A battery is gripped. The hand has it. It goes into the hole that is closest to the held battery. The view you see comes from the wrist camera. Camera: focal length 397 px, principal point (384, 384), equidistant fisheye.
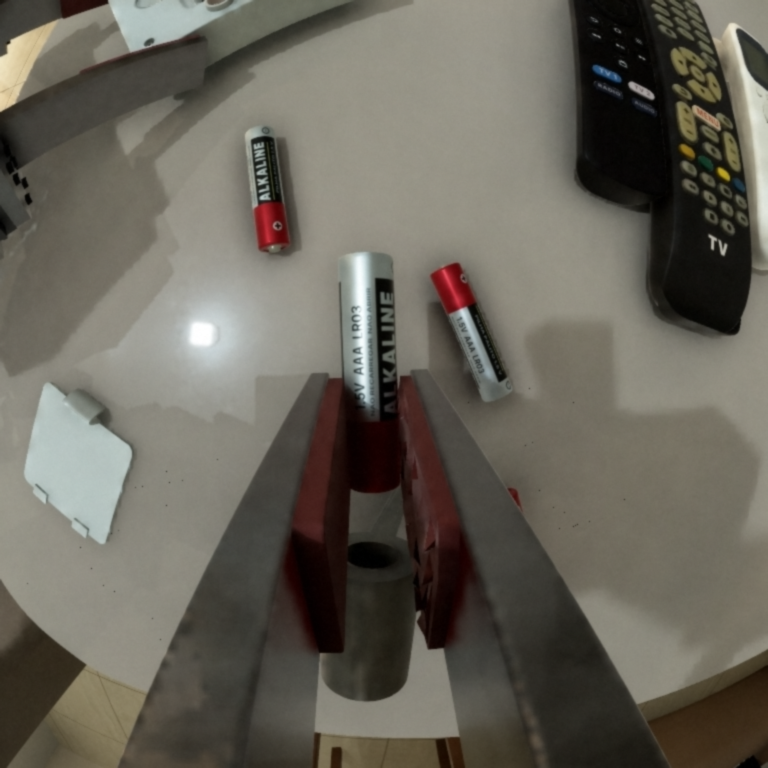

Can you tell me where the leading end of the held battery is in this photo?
(374, 490)
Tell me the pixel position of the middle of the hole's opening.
(371, 554)
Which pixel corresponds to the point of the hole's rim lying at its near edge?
(370, 568)
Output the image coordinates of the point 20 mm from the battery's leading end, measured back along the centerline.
(370, 387)
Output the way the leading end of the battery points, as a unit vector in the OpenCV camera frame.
[0.04, 0.99, 0.10]
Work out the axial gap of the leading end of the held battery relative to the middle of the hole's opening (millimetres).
12.8
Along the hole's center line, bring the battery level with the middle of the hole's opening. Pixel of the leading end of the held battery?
(370, 547)
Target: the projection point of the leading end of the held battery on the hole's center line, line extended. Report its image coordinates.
(374, 495)
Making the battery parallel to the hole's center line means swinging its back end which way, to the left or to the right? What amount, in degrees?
6° right
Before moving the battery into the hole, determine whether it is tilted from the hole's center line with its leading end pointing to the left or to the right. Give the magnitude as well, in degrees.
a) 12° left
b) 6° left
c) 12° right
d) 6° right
d
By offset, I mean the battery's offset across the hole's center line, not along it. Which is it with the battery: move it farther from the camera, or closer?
Move it closer to the camera, 2.8 mm.
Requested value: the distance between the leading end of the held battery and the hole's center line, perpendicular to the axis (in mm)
2.8
